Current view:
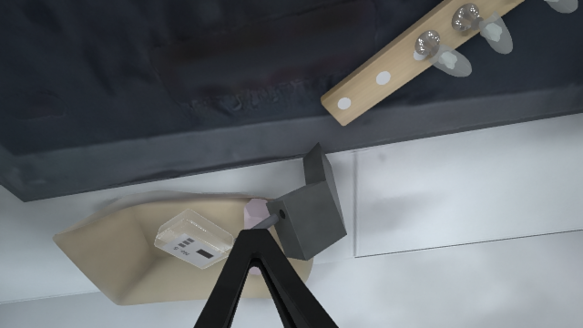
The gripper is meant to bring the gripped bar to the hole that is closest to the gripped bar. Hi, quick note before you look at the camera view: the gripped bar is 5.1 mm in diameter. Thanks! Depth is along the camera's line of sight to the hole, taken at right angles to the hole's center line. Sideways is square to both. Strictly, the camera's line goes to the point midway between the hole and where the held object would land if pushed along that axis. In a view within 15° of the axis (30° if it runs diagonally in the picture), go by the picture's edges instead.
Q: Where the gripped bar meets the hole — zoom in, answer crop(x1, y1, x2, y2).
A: crop(250, 170, 350, 270)
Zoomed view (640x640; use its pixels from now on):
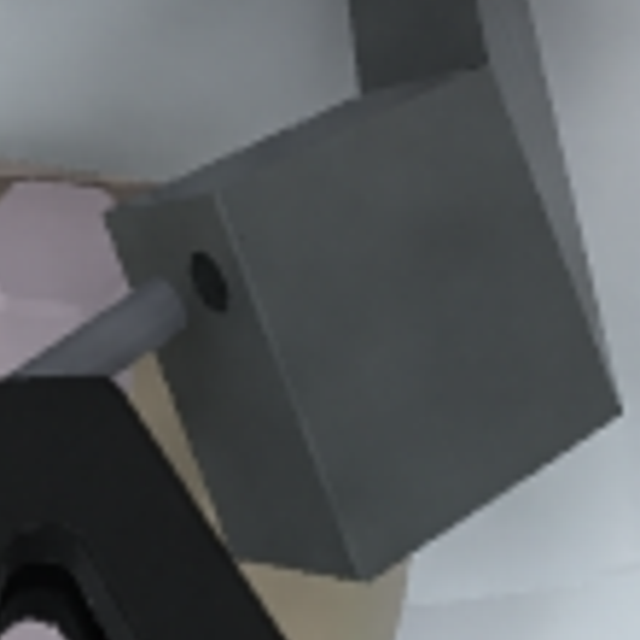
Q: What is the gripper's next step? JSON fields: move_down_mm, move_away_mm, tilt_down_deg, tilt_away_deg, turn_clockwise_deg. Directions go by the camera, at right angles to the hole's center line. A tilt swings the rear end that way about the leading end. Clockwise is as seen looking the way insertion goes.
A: {"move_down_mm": 0.0, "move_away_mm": -4.3, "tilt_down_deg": -7, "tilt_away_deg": 1, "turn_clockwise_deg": 0}
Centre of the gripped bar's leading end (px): x=169, y=302
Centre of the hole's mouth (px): x=208, y=282
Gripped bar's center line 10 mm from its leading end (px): x=81, y=362
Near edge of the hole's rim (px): x=222, y=275
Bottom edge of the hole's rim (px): x=223, y=313
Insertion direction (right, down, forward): [0.78, -0.30, 0.55]
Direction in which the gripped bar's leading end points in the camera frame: [0.72, -0.39, 0.57]
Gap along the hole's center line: 2 mm
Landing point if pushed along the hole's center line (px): x=189, y=292
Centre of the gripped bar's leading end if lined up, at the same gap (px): x=189, y=292
